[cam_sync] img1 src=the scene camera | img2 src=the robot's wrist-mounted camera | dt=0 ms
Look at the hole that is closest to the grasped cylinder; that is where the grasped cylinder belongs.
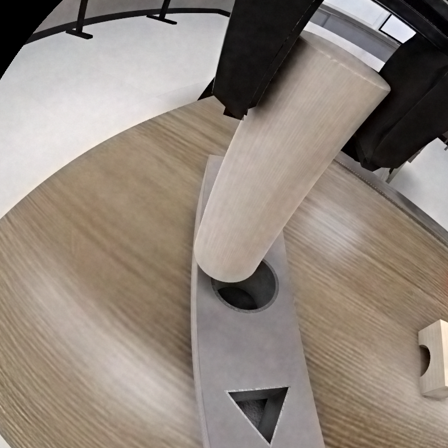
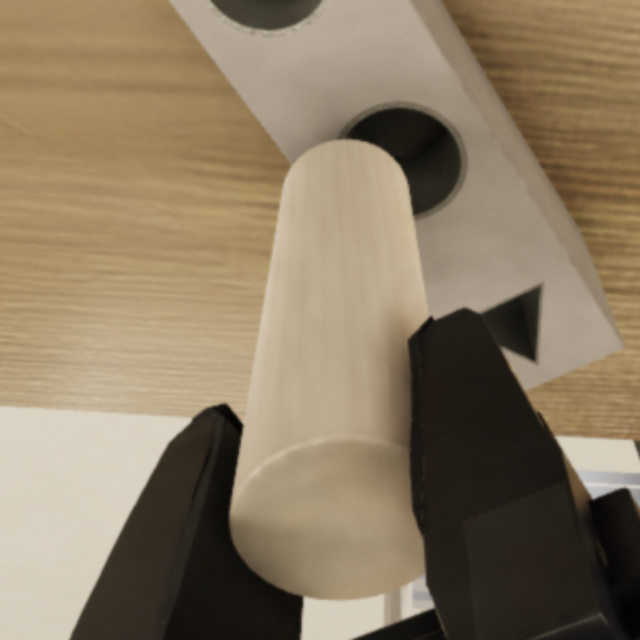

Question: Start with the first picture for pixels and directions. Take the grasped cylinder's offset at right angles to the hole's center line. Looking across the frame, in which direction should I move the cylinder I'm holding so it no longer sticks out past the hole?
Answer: To the right.
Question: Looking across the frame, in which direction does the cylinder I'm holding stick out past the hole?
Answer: To the left.
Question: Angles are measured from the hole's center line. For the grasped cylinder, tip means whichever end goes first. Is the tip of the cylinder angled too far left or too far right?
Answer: Too far left
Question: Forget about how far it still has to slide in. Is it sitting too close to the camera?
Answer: No
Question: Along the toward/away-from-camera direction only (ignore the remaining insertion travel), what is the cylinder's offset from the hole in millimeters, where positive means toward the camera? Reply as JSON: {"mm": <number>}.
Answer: {"mm": -1.0}
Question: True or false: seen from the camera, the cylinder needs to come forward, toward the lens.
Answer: True
